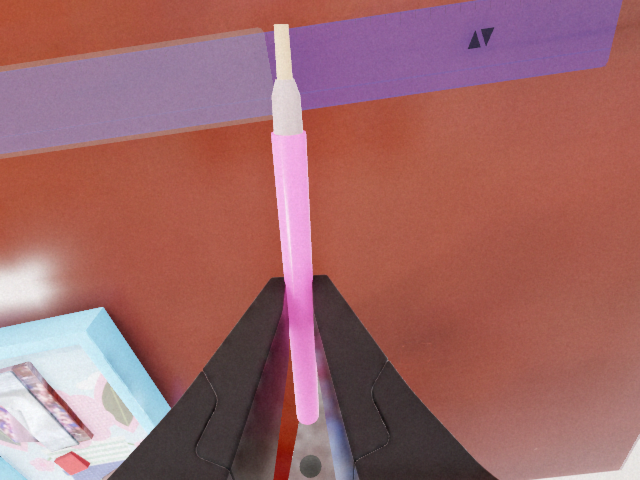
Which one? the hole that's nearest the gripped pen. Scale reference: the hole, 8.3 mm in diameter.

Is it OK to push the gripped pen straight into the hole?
Not yet. Shift the gripped pen 3 mm away from the camera. Then guide it straight in.
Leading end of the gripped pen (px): (307, 414)
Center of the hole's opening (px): (310, 466)
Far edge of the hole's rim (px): (310, 454)
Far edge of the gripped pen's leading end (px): (307, 404)
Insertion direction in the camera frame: [0.01, 0.87, 0.49]
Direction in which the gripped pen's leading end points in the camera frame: [0.03, 0.88, 0.47]
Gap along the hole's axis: 34 mm
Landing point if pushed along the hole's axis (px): (310, 473)
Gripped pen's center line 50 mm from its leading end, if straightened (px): (302, 289)
